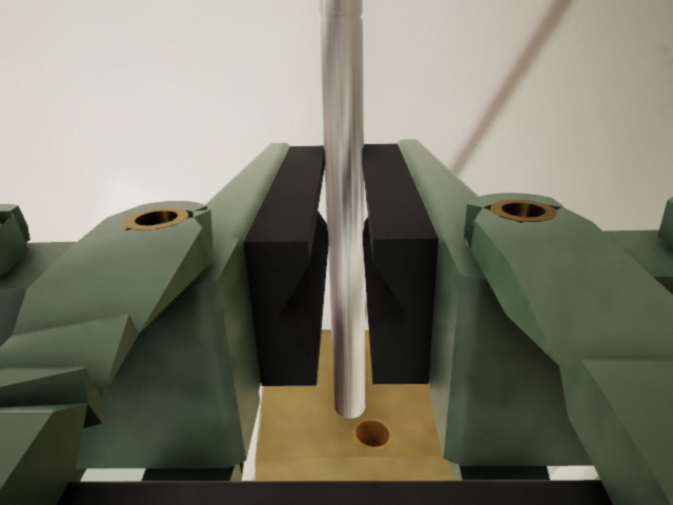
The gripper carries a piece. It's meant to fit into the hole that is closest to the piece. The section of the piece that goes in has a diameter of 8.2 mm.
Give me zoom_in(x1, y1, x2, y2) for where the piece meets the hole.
zoom_in(270, 290, 470, 490)
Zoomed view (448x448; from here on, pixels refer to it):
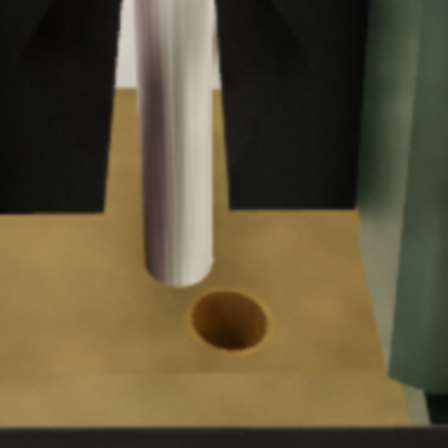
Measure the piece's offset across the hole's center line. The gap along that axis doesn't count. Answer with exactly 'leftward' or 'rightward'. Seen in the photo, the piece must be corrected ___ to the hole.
rightward
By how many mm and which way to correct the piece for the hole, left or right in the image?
7.0 mm right
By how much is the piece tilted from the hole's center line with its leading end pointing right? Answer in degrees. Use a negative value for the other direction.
5.3
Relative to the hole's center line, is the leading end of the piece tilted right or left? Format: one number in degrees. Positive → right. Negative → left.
5.3
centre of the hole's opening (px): (229, 319)
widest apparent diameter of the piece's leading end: 68 px
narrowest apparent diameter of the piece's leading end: 50 px
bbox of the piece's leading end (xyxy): [144, 239, 212, 289]
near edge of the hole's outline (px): (227, 350)
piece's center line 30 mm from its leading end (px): (173, 54)
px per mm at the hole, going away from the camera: 6.2
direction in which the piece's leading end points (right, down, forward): [0.03, 0.90, 0.44]
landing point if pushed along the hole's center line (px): (173, 310)
